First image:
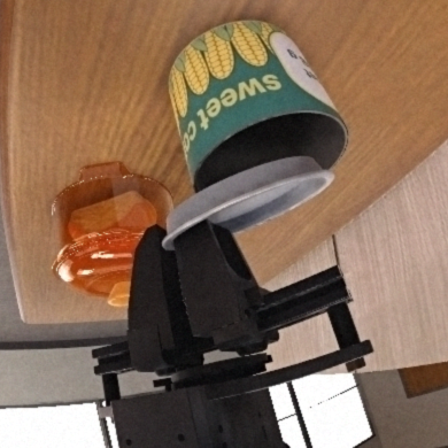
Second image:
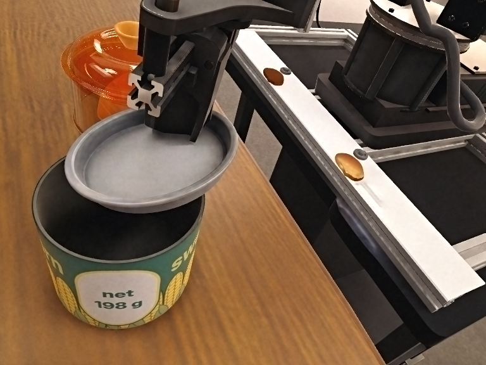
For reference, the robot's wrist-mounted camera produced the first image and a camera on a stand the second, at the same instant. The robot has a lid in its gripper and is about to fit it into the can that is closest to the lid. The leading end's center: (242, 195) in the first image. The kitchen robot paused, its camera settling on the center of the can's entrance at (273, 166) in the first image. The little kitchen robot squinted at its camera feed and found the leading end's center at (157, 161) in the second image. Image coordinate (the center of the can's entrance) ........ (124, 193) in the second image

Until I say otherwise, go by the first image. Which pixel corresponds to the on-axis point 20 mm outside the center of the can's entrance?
(291, 210)
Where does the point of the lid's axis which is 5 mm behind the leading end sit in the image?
(247, 207)
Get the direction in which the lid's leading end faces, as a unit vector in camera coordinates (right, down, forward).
[-0.36, -0.88, 0.30]
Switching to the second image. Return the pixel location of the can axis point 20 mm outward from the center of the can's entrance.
(123, 156)
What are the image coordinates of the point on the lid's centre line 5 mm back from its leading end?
(155, 151)
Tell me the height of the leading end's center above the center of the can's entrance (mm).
9.7 mm
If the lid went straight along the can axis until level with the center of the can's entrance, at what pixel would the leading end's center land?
(156, 177)
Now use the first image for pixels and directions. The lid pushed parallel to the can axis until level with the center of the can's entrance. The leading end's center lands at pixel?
(234, 173)
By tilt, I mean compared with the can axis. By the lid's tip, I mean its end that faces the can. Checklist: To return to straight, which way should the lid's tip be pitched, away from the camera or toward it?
The tip should be pitched 15° away from the camera.
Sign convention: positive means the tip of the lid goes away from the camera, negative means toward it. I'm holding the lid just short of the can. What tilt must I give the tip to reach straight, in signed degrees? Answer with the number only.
15
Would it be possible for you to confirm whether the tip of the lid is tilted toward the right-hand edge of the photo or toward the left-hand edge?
It is tilted toward the left-hand edge.
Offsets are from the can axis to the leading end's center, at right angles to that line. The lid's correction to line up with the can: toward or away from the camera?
Away
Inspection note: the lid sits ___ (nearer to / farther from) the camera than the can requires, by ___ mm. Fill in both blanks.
Nearer to, 5.1 mm
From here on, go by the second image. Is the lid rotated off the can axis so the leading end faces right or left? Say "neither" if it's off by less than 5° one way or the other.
Right
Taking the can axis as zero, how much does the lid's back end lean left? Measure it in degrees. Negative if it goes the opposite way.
14
